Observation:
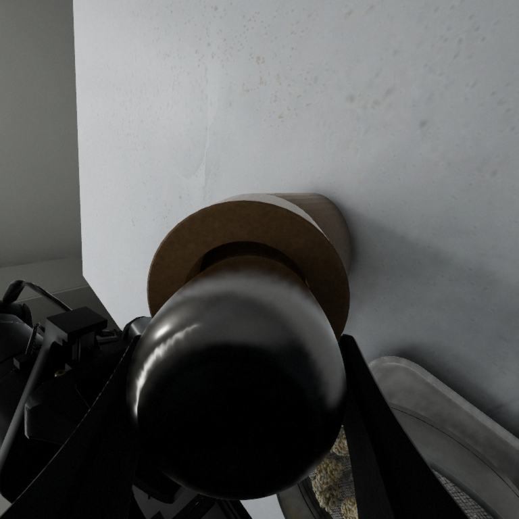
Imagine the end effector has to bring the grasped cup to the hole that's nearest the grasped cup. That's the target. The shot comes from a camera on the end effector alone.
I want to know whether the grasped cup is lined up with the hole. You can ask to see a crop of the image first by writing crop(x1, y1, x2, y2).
crop(90, 180, 400, 490)
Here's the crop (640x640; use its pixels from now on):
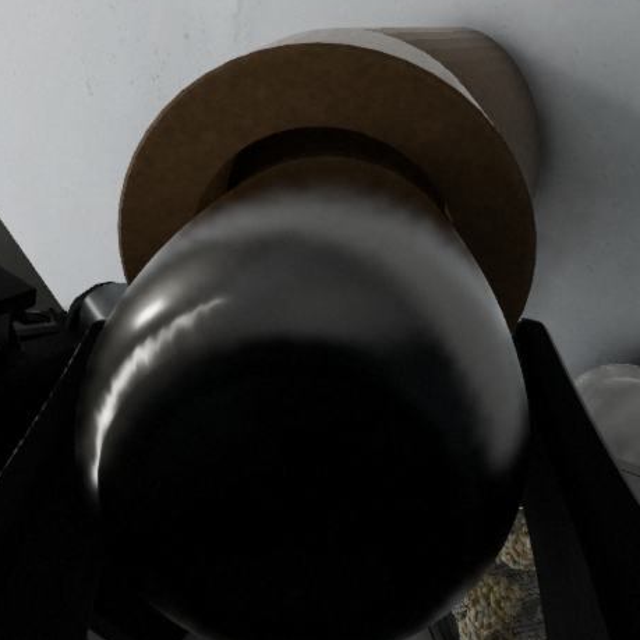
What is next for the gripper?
Swing the grasped cup's back end 5° away from the camera, pivoting on its leading end. Shift the grasped cup 0.0038 m left. Then slide it straight in.
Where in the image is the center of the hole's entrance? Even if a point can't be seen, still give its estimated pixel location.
(322, 256)
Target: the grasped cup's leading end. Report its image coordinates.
(330, 283)
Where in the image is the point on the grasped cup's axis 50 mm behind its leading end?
(308, 402)
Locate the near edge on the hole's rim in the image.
(350, 130)
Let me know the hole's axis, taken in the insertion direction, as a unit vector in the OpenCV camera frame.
[0.07, -0.29, 0.95]
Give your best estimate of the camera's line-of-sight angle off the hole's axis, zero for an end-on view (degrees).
27°
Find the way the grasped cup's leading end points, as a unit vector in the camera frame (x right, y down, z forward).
[0.04, -0.21, 0.98]
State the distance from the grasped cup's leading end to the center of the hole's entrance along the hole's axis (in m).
0.0138 m
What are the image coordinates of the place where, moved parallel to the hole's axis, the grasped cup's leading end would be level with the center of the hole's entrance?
(335, 259)
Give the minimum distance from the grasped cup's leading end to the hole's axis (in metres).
0.0038 m
